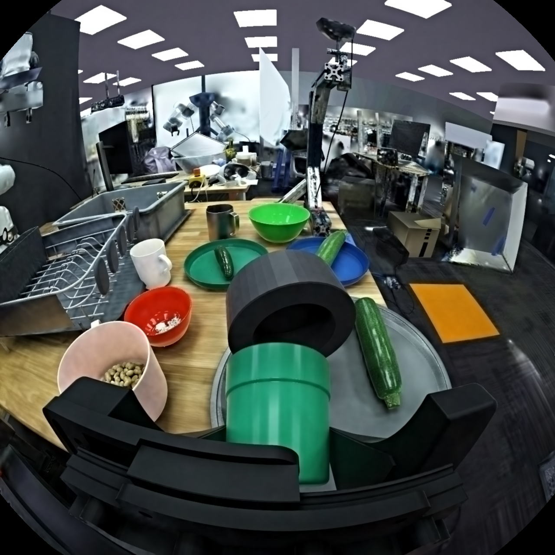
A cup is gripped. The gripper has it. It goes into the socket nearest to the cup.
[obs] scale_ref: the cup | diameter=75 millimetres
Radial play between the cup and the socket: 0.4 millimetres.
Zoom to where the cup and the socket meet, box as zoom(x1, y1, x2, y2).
zoom(130, 260, 380, 510)
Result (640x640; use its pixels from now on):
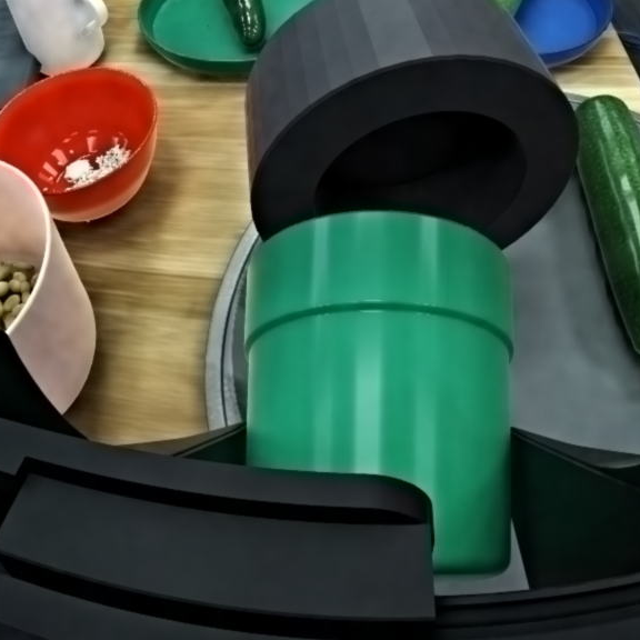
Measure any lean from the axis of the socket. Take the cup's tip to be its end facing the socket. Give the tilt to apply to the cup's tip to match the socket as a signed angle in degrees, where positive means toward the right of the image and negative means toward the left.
-12°
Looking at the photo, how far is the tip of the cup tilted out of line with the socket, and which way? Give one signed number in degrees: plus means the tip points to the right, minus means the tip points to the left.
12°
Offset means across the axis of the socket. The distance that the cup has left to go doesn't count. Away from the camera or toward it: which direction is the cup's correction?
Away from the camera.
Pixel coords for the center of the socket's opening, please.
[423, 194]
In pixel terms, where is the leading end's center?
[379, 286]
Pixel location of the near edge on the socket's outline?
[405, 117]
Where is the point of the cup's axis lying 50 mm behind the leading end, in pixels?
[378, 454]
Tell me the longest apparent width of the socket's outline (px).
220 px
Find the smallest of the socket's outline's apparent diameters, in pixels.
137 px
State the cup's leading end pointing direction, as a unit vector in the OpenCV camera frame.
[0.01, -0.61, 0.80]
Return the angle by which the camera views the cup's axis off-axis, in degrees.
60 degrees
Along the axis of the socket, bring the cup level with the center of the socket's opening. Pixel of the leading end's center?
[355, 186]
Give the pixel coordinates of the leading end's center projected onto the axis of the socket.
[455, 289]
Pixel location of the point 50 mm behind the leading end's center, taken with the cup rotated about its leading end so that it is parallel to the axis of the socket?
[420, 448]
